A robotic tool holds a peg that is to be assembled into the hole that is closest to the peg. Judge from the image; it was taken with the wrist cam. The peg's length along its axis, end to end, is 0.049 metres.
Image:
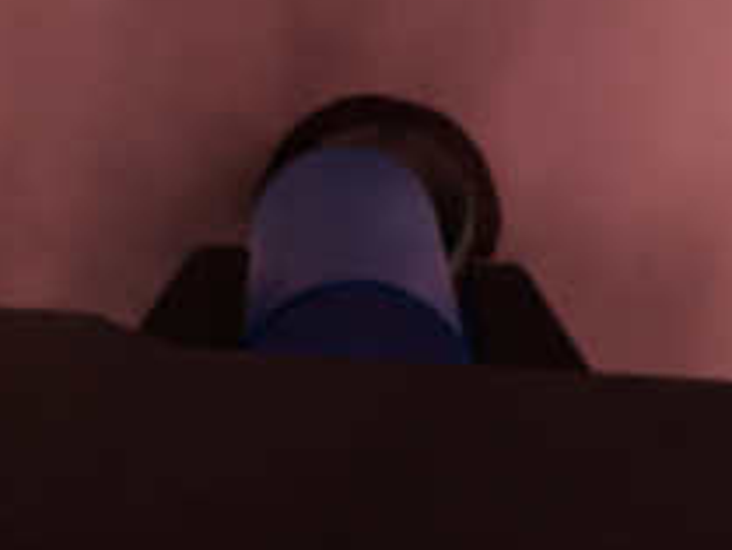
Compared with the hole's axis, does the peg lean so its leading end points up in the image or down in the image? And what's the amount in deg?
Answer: 1° up

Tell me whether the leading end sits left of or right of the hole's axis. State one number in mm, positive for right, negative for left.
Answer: -3.1

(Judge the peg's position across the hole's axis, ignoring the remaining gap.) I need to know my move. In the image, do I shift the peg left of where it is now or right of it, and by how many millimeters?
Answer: Right of it, 3.1 mm
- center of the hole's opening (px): (378, 219)
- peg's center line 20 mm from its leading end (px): (347, 289)
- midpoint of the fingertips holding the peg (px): (333, 304)
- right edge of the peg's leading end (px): (437, 232)
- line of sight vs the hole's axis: 12°
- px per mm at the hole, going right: 11.2
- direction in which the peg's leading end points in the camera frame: [-0.05, -0.09, 1.00]

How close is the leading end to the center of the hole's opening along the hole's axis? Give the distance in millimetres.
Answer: Unclear from nearly end-on: about 3 to 25 mm. A look from the side would help.
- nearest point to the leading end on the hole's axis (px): (380, 233)
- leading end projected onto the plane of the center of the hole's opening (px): (343, 219)
